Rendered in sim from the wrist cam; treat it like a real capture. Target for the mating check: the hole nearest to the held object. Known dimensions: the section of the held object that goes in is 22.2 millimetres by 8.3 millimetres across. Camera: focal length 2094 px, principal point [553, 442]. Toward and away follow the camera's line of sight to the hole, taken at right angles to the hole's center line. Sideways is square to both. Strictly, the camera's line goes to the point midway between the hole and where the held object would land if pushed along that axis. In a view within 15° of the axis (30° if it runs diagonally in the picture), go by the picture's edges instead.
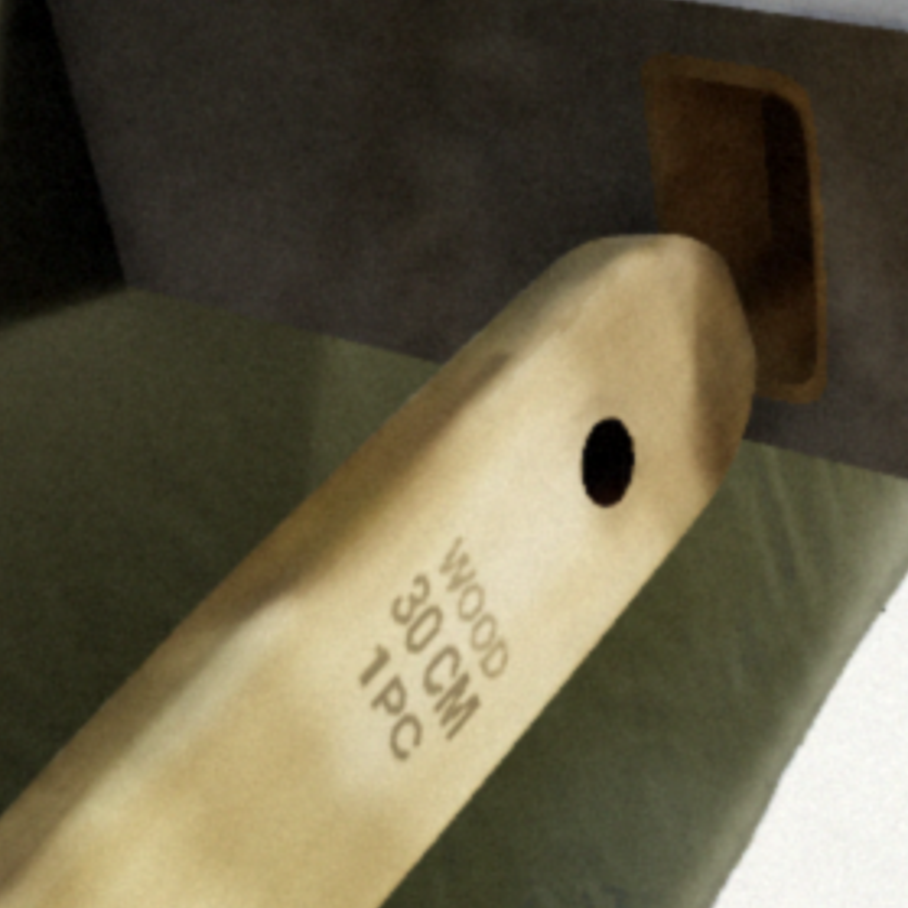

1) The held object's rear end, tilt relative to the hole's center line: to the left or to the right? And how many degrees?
1 deg right

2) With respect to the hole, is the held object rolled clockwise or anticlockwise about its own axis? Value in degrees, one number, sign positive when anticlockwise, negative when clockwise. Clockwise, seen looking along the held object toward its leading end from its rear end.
+13

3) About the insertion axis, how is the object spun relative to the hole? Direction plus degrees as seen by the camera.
CCW 13°

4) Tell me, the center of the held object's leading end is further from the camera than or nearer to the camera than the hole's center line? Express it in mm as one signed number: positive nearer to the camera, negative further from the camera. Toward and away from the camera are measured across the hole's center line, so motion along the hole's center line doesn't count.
-3

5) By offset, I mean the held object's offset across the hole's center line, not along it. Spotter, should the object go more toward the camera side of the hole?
Yes

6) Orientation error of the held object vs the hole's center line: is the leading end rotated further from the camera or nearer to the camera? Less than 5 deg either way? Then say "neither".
neither

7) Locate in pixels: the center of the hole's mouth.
[738, 236]

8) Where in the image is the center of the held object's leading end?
[707, 301]

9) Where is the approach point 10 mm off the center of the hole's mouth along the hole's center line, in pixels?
[679, 301]

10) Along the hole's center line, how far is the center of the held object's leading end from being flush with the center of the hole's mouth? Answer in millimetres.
5 mm

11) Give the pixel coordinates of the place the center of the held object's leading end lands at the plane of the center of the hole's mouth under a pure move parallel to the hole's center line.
[736, 269]
